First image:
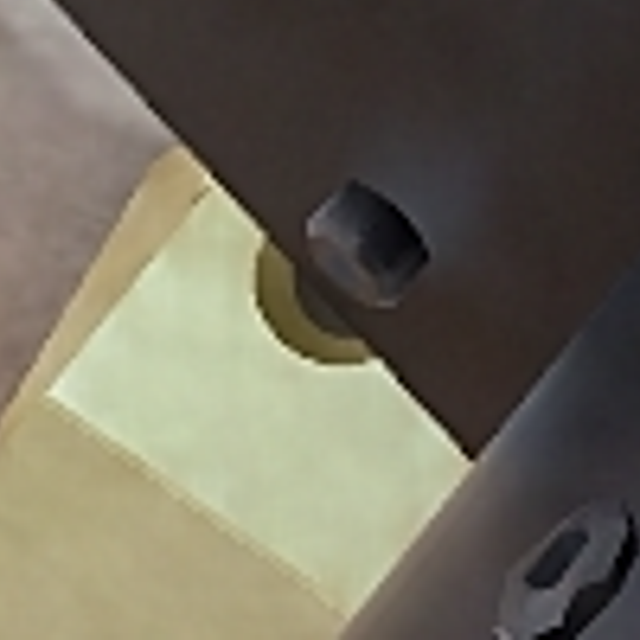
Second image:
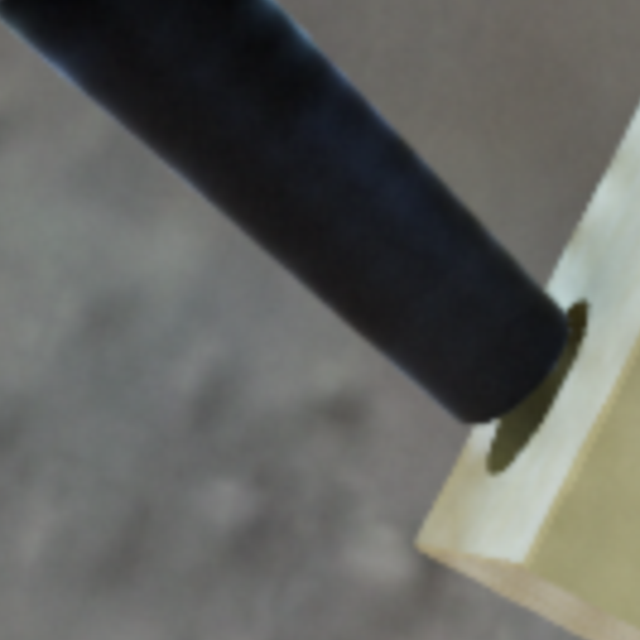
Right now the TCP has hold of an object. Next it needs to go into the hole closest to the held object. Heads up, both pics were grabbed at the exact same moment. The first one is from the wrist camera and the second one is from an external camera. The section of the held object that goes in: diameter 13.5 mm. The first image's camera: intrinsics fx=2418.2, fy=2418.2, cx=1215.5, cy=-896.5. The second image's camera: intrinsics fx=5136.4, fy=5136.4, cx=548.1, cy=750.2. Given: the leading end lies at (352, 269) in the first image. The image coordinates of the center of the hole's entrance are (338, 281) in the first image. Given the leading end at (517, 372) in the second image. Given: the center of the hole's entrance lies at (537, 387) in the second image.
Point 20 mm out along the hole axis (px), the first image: (436, 151)
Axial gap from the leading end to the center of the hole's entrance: 1.9 mm
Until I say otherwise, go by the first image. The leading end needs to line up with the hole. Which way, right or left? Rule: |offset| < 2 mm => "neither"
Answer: neither
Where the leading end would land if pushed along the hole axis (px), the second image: (538, 383)
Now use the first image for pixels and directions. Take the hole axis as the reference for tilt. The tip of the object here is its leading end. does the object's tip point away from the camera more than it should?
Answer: yes
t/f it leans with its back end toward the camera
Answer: true
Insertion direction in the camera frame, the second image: [0.86, 0.45, 0.25]
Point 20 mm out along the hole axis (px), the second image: (310, 262)
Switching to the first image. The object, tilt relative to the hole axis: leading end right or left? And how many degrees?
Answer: Left, 13°
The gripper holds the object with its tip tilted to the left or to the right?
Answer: The tip is tilted to the left.
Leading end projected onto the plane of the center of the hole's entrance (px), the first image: (343, 281)
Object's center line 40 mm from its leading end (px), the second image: (152, 19)
